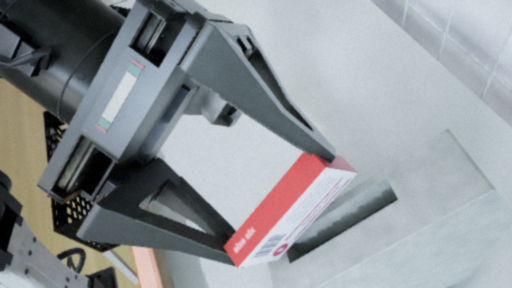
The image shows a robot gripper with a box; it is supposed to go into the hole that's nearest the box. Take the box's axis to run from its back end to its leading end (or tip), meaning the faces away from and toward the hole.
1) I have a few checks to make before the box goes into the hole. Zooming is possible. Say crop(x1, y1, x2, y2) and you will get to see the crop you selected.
crop(200, 28, 460, 288)
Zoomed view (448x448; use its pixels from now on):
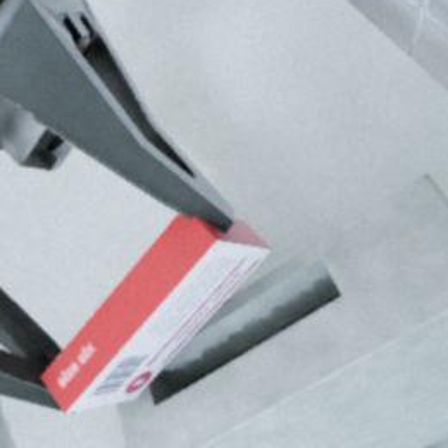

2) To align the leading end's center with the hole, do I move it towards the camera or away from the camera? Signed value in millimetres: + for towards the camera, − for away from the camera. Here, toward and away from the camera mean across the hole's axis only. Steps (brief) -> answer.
Leading end at (186, 312), hole at (234, 334)
Gap along the axis ≈ 7.4 mm
Pushed straight in, it lands at (200, 320)
Its miss has a component of 37.1 px away from the camera
Scale that way ≈ 2.68 px/mm
Offset = 37.1 / 2.68 = 13.8 mm
Answer: 13.8

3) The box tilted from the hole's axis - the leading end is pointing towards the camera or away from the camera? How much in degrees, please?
16° away

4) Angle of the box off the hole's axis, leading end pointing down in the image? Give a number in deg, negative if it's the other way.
-14

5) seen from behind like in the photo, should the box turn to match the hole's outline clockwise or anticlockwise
clockwise

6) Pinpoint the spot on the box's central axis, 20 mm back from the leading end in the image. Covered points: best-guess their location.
(153, 313)

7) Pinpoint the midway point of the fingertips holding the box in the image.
(152, 314)

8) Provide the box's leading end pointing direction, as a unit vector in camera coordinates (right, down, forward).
[0.57, 0.12, 0.81]

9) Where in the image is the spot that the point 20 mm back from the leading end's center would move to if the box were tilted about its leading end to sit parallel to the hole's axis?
(147, 288)
